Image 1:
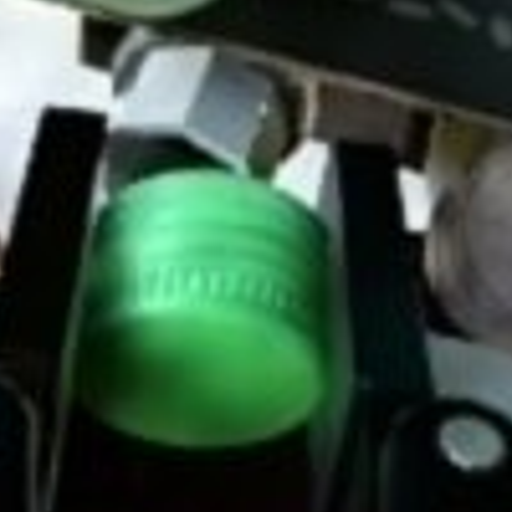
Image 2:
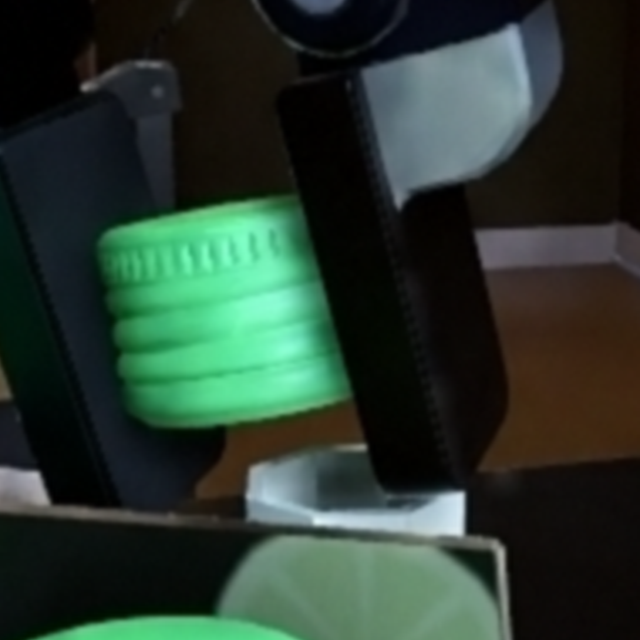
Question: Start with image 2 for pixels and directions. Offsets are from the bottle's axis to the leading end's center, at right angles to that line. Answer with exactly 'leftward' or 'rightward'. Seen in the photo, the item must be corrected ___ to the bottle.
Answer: rightward
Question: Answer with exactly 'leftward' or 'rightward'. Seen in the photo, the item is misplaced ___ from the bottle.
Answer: leftward
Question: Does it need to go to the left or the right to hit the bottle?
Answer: right
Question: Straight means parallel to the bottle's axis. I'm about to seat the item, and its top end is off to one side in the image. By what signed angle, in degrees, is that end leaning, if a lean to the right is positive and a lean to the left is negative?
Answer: -10.3°
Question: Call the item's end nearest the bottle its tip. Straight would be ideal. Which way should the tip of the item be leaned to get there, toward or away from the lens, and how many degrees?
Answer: Away from the lens, 7.8°
